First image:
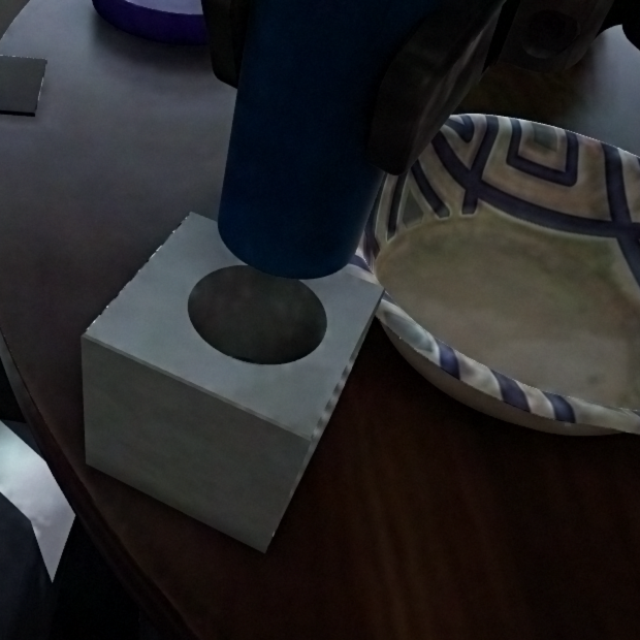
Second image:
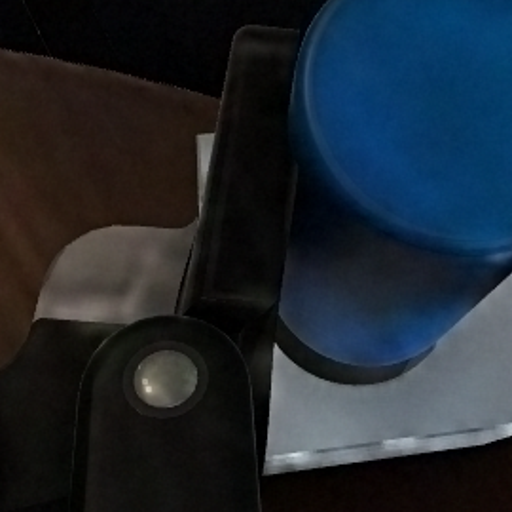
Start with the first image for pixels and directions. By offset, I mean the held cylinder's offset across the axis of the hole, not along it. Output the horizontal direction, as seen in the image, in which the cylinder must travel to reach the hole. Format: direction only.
left
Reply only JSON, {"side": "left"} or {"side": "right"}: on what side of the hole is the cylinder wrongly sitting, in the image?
{"side": "right"}
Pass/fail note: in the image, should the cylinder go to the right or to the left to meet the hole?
To the left
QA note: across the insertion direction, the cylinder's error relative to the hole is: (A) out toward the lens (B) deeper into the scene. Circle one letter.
B
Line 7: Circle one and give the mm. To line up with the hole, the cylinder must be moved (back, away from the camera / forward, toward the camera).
Forward, toward the camera, 1.5 mm
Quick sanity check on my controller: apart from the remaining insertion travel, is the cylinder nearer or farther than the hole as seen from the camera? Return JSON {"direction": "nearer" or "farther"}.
{"direction": "farther"}
